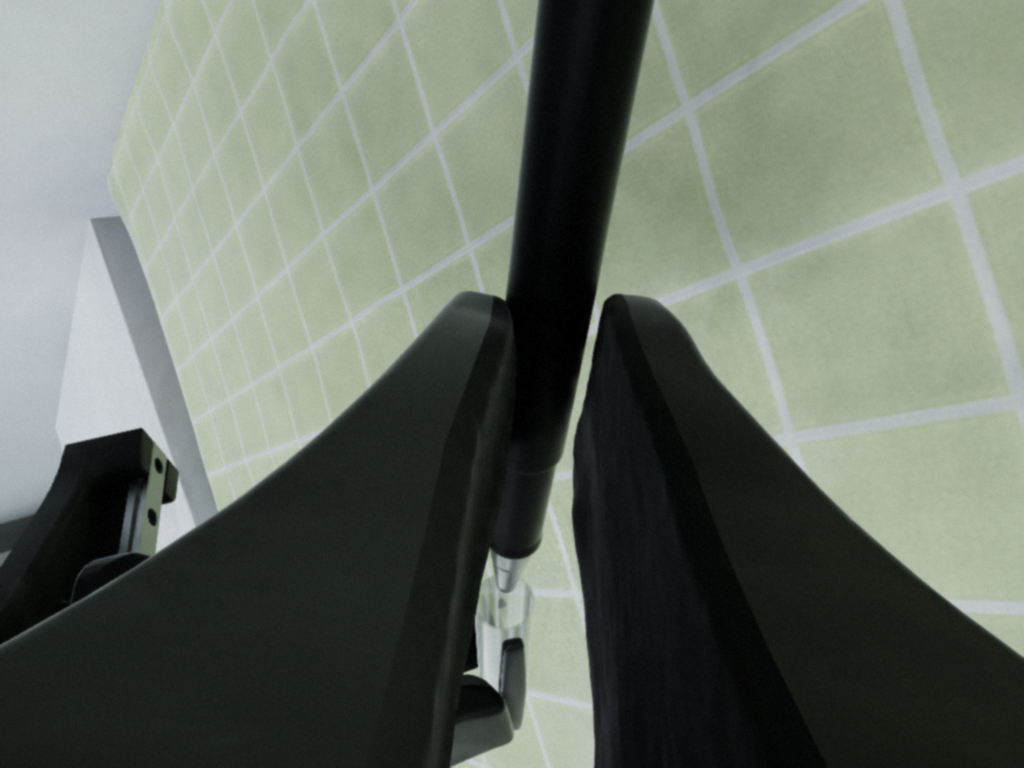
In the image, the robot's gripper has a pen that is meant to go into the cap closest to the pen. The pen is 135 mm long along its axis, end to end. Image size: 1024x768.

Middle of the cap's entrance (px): (504, 600)
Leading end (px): (505, 584)
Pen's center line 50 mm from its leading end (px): (538, 373)
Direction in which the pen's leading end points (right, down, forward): [-0.08, 0.67, 0.73]
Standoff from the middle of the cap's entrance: 1.5 mm
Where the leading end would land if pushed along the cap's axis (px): (505, 589)
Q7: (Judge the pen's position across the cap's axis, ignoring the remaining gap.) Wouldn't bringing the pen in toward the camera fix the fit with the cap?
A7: Yes
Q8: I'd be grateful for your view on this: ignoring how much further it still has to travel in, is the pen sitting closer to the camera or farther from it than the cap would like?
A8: farther
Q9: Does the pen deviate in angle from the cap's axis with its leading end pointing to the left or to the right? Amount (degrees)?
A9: Left, 4°
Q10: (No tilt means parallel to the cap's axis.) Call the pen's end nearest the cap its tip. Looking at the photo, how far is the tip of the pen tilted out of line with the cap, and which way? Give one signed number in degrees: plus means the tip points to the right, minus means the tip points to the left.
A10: -4°
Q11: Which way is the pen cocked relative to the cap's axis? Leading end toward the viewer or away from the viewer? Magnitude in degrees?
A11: Toward, 1°
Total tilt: 4°
